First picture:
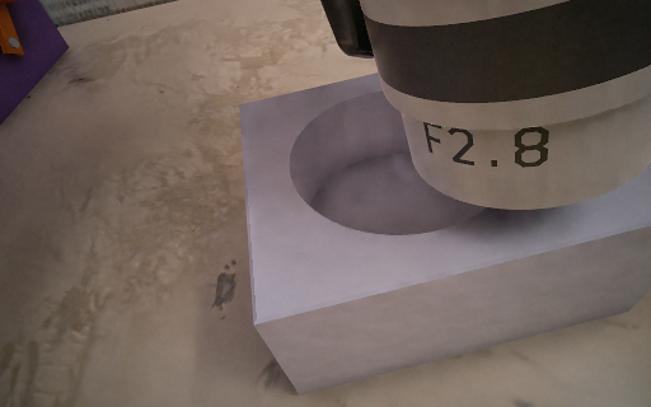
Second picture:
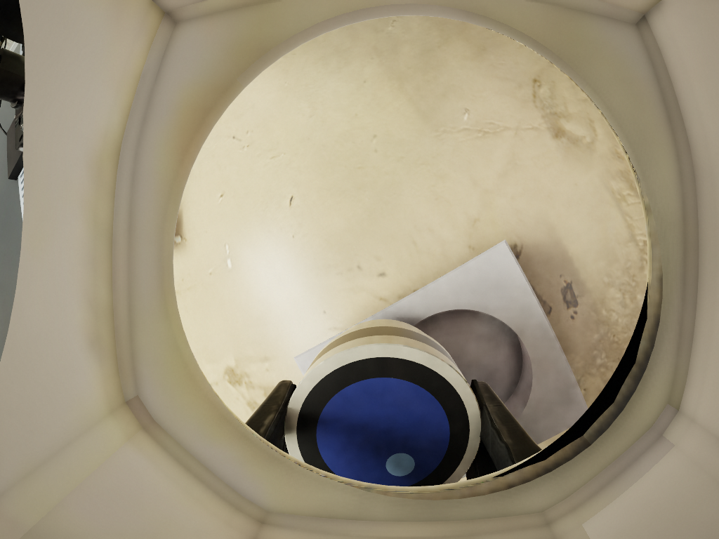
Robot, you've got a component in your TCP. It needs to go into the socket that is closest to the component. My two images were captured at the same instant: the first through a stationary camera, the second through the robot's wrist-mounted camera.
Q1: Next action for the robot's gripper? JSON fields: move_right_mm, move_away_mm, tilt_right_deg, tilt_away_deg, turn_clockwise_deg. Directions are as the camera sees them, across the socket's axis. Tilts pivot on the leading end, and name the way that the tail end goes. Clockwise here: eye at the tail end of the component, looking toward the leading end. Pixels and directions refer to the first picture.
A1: {"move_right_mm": -29.1, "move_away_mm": 3.3, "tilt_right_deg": 13, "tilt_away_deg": -2, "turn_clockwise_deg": 0}

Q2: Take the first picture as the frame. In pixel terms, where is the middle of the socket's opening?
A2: (395, 148)

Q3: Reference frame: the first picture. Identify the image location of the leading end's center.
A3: (519, 134)

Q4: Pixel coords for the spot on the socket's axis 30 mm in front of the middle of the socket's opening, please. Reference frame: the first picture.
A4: (394, 42)

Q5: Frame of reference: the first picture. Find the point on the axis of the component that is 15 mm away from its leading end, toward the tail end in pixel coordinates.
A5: (519, 73)

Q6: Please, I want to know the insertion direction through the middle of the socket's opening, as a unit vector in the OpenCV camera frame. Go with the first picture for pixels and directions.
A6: [0.14, 0.66, 0.73]

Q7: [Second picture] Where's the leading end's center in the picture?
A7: (383, 380)

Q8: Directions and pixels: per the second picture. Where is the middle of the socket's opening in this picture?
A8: (459, 382)

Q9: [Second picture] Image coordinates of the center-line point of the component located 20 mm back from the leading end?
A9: (383, 401)

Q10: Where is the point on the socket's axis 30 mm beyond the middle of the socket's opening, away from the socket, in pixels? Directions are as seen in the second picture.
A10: (457, 411)

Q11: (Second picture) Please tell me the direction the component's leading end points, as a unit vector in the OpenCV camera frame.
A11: [0.06, -0.05, 1.00]

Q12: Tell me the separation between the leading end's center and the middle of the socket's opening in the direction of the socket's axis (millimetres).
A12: 10.3

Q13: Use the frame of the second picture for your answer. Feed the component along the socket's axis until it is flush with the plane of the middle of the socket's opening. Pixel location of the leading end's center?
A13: (388, 373)

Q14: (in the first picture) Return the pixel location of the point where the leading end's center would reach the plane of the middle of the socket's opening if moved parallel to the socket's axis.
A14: (509, 167)

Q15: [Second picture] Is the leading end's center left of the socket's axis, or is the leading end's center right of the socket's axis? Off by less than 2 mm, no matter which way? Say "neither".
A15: left

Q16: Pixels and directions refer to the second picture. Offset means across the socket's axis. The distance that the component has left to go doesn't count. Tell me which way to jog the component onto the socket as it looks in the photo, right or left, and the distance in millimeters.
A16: Right, 28.6 millimeters
